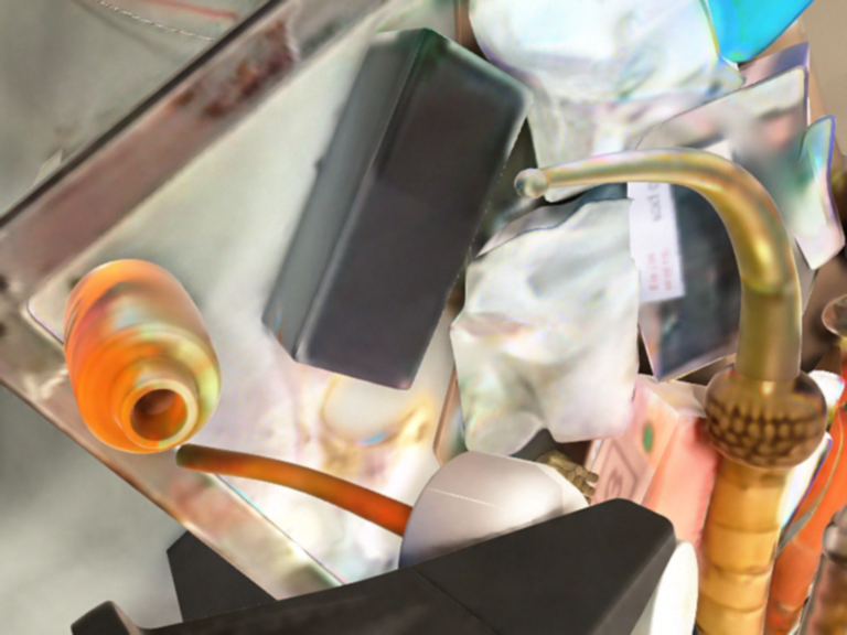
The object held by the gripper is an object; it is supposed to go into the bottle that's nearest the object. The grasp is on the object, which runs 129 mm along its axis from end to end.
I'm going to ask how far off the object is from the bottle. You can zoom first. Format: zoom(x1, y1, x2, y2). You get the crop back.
zoom(70, 360, 280, 570)
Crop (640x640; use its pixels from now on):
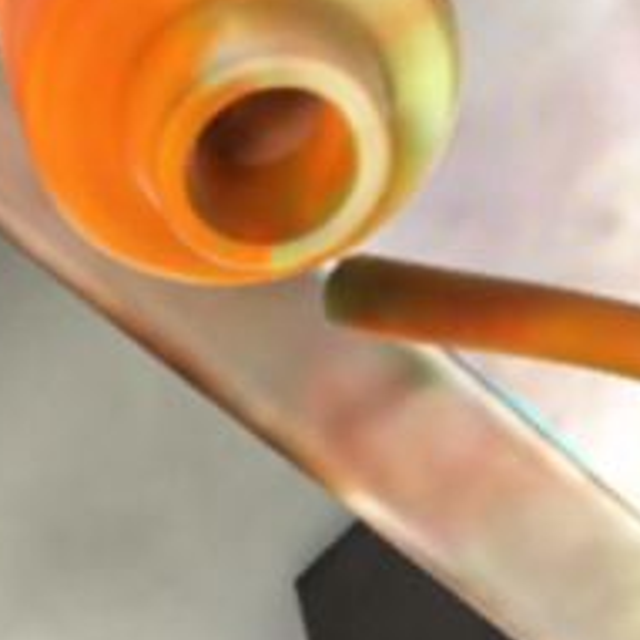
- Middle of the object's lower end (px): (352, 291)
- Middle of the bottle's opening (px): (275, 164)
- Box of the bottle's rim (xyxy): [188, 86, 358, 241]
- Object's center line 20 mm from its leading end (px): (497, 333)
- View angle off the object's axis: 36.5 degrees
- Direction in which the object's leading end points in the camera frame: [-0.79, -0.06, 0.61]
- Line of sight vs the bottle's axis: 23.7 degrees
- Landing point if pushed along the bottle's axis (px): (332, 235)
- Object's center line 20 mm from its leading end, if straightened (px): (390, 401)
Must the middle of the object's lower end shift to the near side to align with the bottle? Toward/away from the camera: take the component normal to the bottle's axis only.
Yes
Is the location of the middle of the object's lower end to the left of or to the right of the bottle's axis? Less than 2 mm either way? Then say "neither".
Right
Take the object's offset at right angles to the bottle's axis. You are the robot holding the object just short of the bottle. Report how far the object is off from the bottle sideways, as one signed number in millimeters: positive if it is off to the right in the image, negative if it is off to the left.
+2.8 mm
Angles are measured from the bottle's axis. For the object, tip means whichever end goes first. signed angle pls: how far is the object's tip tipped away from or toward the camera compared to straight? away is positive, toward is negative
+3.1°
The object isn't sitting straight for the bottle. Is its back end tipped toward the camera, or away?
Toward
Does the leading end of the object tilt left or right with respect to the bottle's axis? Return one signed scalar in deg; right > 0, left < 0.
-27.8
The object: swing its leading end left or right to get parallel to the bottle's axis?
Right
